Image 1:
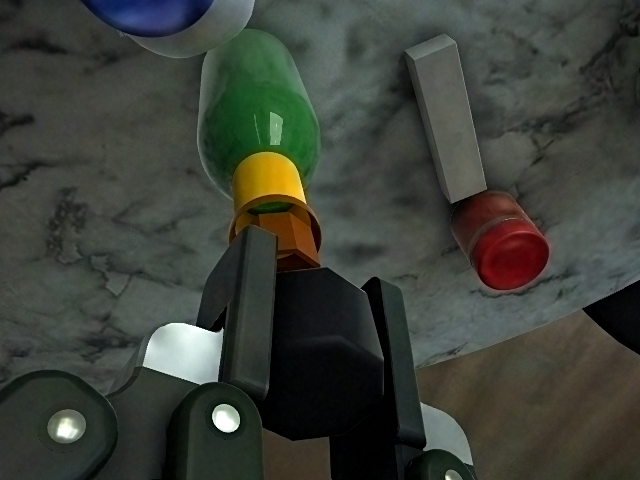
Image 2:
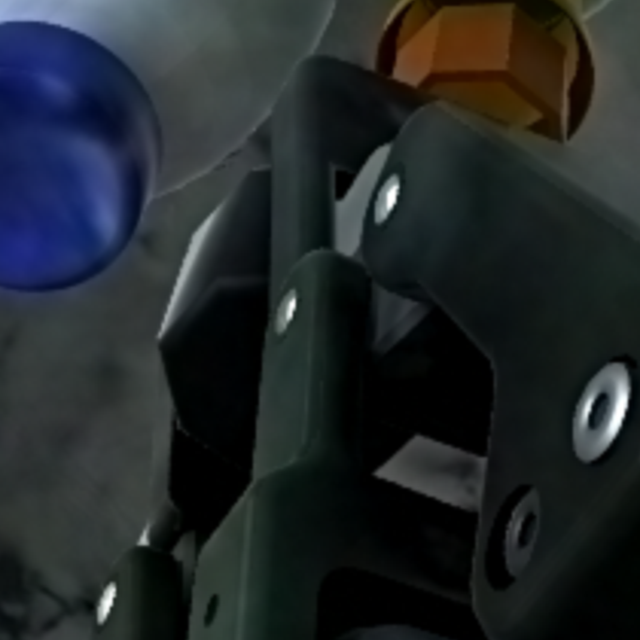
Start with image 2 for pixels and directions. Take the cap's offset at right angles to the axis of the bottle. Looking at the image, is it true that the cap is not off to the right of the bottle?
Yes
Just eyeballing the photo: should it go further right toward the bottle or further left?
It should go further right.
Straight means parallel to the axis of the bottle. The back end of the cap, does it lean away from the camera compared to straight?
Yes
